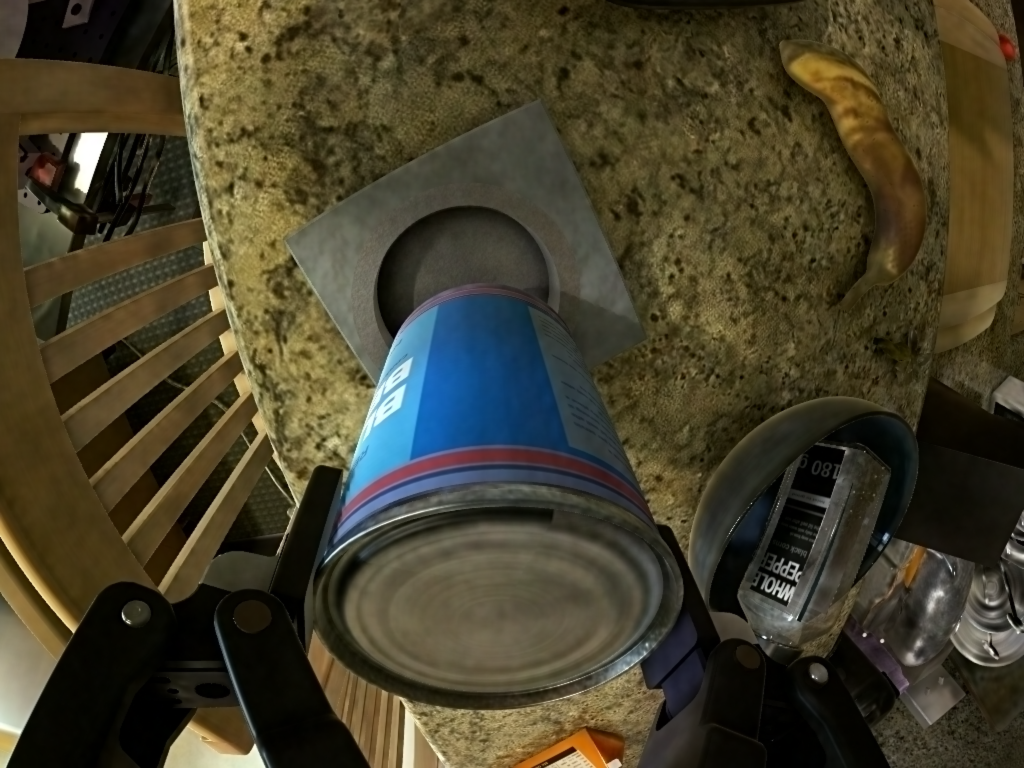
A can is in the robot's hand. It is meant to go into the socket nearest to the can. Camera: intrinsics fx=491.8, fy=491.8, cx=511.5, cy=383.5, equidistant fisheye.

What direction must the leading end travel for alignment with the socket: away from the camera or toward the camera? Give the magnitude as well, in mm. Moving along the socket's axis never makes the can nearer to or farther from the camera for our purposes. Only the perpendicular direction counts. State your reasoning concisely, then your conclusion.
Leading end at x=484, y=372, socket at x=468, y=300
Gap along the axis ≈ 15.2 mm
Pushed straight in, it lands at x=479, y=359
Its miss has a component of 59.2 px away from the camera
Scale that way ≈ 2.38 px/mm
Offset = 59.2 / 2.38 = 24.9 mm
Answer: Toward, 24.9 mm
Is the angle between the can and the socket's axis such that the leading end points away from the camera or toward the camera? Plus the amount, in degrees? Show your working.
Leading end at x=484, y=372
50 mm back along its center line: x=487, y=450
If it were straight, that would be at x=505, y=436
The difference has a component of 8.1 px away from the camera
At about 2.94 px/mm, that's 8.1 / 2.94 = 2.8 mm
Its tail end leans asin(2.8 / 50) = 3° that way, so its leading end points toward the camera
Answer: Toward, 3°
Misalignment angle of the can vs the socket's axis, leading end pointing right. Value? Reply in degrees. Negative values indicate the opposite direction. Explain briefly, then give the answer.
Leading end at x=484, y=372
50 mm back along its center line: x=487, y=450
If it were straight, that would be at x=505, y=436
The difference has a component of 22.1 px left
At about 3.43 px/mm, that's 22.1 / 3.43 = 6.4 mm
Its tail end leans asin(6.4 / 50) = 7° that way, so its leading end points right
Answer: 7
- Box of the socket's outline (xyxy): [373, 205, 559, 387]
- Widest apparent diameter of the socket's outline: 187 px
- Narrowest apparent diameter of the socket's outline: 180 px
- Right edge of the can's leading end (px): x=574, y=345
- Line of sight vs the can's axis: 27°
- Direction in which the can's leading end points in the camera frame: [-0.07, -0.47, 0.88]
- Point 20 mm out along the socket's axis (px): x=473, y=313
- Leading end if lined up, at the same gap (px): x=472, y=309
